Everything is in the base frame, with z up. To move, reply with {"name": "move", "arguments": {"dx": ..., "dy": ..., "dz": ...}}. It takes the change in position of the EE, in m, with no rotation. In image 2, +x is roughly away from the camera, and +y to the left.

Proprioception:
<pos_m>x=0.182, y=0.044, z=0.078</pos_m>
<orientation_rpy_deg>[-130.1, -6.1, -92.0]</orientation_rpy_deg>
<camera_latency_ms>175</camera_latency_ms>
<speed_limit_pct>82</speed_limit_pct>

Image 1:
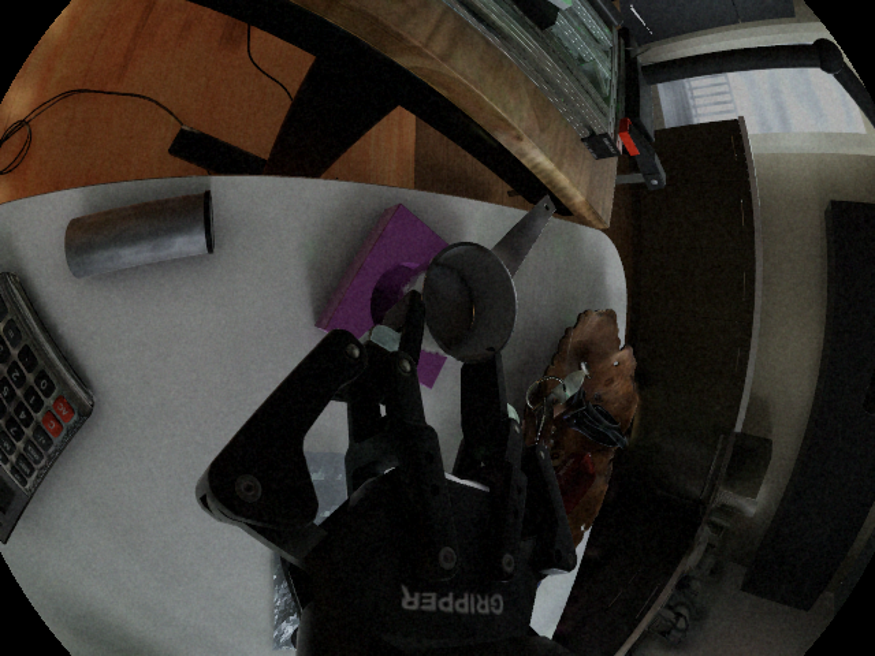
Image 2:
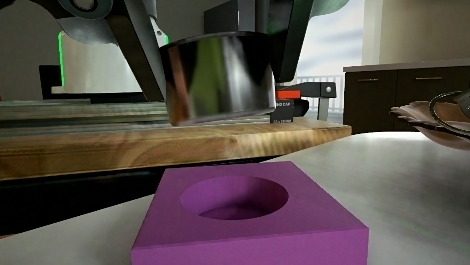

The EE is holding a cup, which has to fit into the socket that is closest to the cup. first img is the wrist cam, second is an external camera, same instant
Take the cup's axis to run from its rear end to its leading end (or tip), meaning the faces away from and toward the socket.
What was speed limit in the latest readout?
82%
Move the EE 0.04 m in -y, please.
{"name": "move", "arguments": {"dx": 0.000, "dy": -0.040, "dz": 0.000}}
